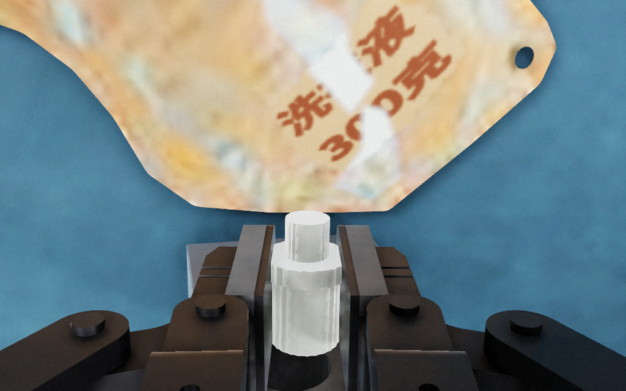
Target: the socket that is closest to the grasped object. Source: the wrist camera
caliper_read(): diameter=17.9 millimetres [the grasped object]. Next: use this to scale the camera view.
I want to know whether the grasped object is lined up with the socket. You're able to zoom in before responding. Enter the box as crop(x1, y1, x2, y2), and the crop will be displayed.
crop(120, 111, 400, 391)
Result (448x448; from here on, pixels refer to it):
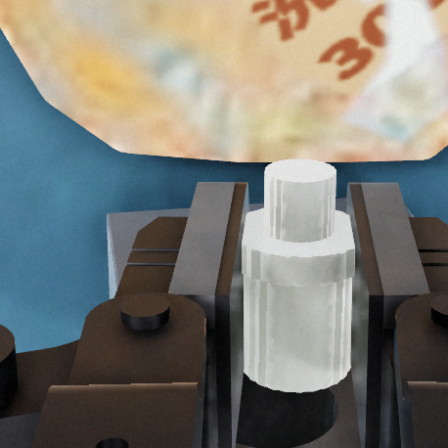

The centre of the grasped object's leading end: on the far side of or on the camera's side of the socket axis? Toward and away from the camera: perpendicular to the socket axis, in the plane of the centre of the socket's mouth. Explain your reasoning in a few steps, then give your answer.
Leading end at (295, 367), socket at (271, 407)
Gap along the axis ≈ 10.1 mm
Pushed straight in, it lands at (293, 429)
Its miss has a component of 22.2 px towards the camera
Scale that way ≈ 4.36 px/mm
Offset = 22.2 / 4.36 = 5.1 mm
Final answer: Camera's side

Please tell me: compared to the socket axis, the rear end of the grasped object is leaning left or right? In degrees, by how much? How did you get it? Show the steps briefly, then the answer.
Leading end at (295, 367)
20 mm back along its center line: (299, 228)
If it were straight, that would be at (300, 234)
The difference has a component of 1.1 px left
At about 7.82 px/mm, that's 1.1 / 7.82 = 0.1 mm
Its rear end leans asin(0.1 / 20) = 0° that way
Final answer: 0°

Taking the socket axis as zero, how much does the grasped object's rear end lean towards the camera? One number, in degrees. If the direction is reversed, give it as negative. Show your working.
If it were straight, the grasped object would be seen about 56° from end-on
It's seen about 61° from end-on
Its rear end leans 61 - 56 = 5° away from the camera, so its leading end points towards the camera
Final answer: -5
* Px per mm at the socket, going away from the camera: 4.2
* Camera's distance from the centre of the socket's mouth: 17.0 cm
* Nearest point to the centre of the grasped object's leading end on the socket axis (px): (273, 345)
